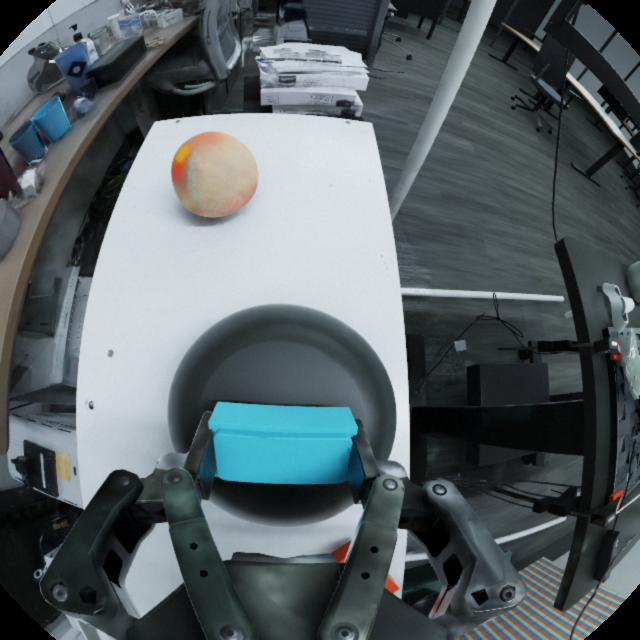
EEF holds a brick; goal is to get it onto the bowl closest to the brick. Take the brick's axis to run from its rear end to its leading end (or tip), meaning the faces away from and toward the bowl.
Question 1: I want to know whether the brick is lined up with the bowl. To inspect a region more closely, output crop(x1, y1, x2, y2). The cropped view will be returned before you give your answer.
crop(70, 190, 450, 570)
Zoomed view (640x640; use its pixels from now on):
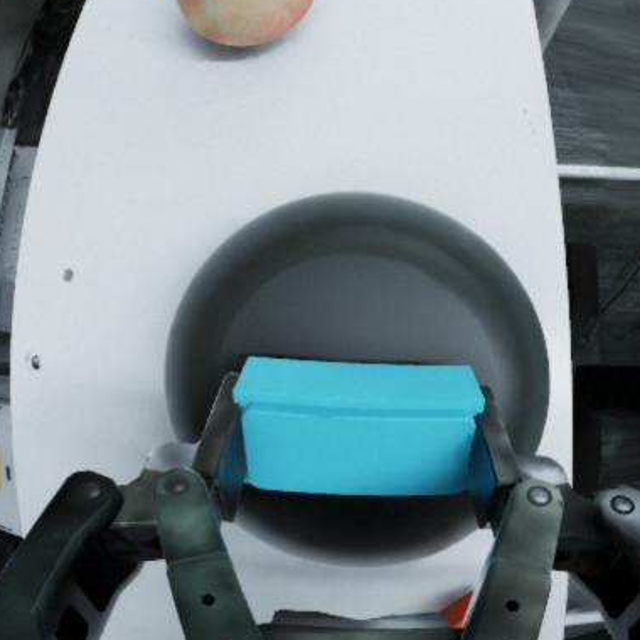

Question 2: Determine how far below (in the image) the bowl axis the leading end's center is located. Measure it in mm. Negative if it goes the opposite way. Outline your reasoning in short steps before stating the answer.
Leading end at [357, 409], bowl at [356, 393]
Gap along the axis ≈ 8.7 mm
Pushed straight on, it lands at [357, 406]
Its miss has a component of 12.3 px down in the image
Scale that way ≈ 3.09 px/mm
Offset = 12.3 / 3.09 = 4.0 mm
So: 4.0

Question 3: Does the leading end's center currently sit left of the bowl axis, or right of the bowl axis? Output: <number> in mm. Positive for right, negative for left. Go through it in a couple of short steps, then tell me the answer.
Leading end at [357, 409], bowl at [356, 393]
Gap along the axis ≈ 8.7 mm
Pushed straight on, it lands at [357, 406]
Its miss has a component of 1.6 px right
Scale that way ≈ 3.18 px/mm
Offset = 1.6 / 3.18 = 0.5 mm
So: 0.5

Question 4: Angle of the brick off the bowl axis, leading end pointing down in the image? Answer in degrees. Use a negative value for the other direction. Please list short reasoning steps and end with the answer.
Leading end at [357, 409]
20 mm back along its center line: [357, 450]
If it were straight, that would be at [358, 419]
The difference has a component of 32.4 px down in the image
At about 3.69 px/mm, that's 32.4 / 3.69 = 8.8 mm
Its rear end leans asin(8.8 / 20) = 26° that way, so its leading end points up in the image
So: -26

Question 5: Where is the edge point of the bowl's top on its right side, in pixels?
[510, 390]

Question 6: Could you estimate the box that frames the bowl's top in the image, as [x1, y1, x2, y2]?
[202, 239, 508, 539]

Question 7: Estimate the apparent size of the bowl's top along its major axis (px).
308

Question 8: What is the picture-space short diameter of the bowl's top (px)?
297

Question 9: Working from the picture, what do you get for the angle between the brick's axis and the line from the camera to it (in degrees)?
34

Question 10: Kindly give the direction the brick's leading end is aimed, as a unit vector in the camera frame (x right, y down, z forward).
[-0.11, -0.19, 0.98]

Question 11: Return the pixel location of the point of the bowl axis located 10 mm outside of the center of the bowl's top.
[356, 397]

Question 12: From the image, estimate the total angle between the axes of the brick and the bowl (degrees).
26
